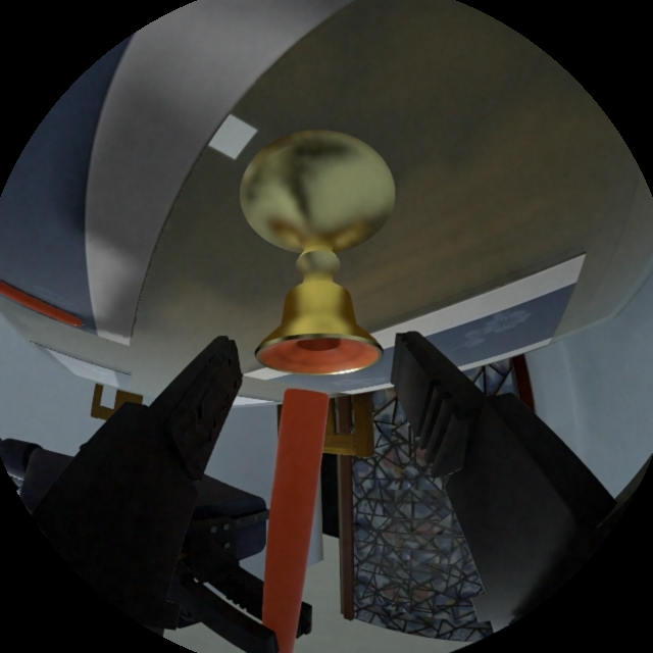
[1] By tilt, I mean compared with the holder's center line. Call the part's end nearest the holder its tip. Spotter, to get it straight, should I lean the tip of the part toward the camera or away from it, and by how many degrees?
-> Away from the camera, 4°
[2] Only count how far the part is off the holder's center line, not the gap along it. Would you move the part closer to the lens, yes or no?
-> No
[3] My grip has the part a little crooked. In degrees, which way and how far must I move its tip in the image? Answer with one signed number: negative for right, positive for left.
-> 8°
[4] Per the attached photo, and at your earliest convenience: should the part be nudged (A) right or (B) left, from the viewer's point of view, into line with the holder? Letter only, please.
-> A
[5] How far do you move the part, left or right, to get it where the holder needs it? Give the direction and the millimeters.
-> 3.3 mm right
